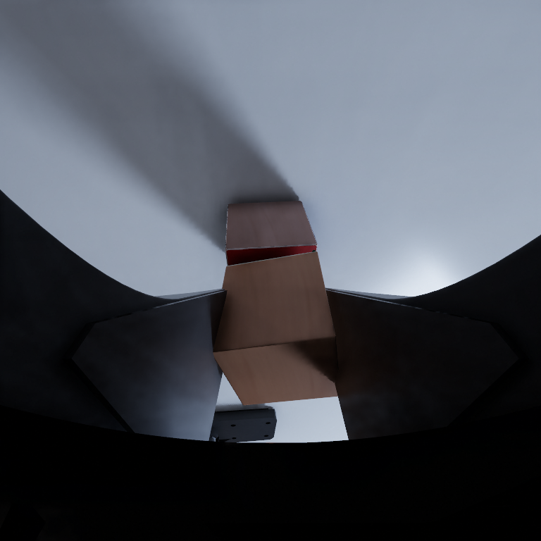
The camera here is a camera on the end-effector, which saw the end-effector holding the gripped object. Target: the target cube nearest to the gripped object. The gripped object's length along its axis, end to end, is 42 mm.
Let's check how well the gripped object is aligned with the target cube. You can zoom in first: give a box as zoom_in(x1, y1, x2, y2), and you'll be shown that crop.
zoom_in(190, 150, 410, 370)
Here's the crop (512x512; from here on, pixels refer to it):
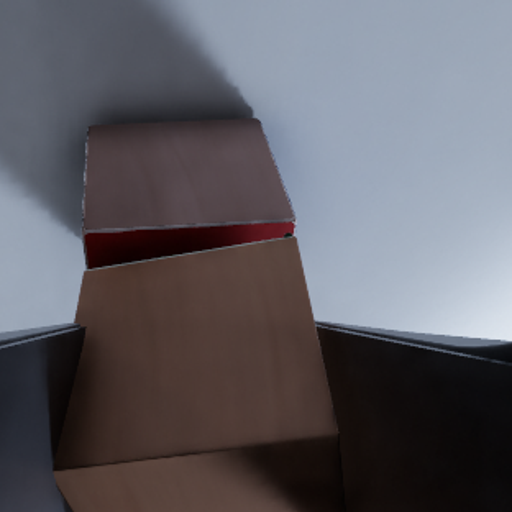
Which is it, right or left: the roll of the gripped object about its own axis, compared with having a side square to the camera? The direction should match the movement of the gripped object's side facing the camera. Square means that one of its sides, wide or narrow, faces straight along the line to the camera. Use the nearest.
Left
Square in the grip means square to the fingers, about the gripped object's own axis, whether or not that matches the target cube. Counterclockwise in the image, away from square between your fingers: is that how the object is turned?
Yes
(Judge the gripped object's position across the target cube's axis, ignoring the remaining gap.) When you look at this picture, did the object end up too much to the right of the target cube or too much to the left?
right
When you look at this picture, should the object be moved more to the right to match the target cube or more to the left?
left
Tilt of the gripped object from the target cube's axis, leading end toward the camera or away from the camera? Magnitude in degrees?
1° away
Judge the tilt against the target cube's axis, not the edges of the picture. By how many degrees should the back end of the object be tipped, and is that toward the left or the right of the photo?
5°, toward the right.
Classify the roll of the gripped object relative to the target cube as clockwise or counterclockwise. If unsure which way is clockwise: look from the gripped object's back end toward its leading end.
Counterclockwise
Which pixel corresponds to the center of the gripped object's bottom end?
(206, 324)
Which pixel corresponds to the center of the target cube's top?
(190, 305)
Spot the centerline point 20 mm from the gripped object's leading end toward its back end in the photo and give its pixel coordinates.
(209, 405)
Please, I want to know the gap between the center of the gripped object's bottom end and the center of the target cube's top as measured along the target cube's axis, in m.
0.006
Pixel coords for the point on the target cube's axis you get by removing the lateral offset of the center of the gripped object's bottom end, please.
(193, 327)
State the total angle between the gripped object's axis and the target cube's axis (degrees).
5
